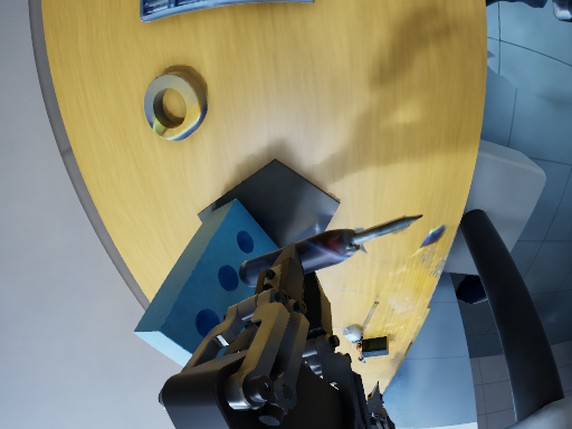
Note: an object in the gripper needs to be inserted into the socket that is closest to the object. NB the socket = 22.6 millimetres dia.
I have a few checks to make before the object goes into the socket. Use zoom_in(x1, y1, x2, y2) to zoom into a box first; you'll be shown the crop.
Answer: zoom_in(190, 210, 350, 370)
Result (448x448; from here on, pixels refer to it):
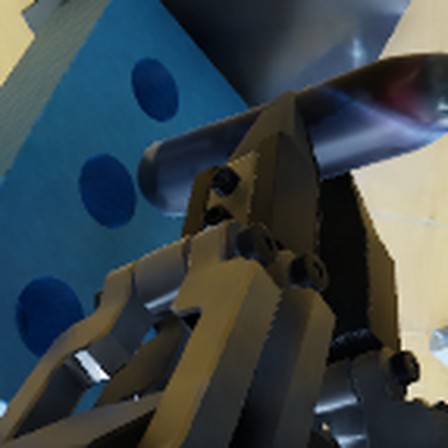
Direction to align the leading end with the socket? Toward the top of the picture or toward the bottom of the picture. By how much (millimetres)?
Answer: Up, 1.7 mm
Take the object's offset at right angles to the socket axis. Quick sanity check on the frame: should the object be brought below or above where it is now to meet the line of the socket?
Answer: Above
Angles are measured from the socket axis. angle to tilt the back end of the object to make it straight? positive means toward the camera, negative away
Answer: -6°
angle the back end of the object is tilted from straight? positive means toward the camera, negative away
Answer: +6°
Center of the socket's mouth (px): [108, 190]
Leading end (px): [158, 182]
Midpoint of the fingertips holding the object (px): [305, 119]
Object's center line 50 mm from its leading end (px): [303, 137]
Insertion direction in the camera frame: [-0.81, 0.35, 0.47]
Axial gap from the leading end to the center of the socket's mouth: 19.5 mm
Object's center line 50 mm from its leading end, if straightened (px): [313, 133]
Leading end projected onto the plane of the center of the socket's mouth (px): [110, 196]
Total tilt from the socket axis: 6°
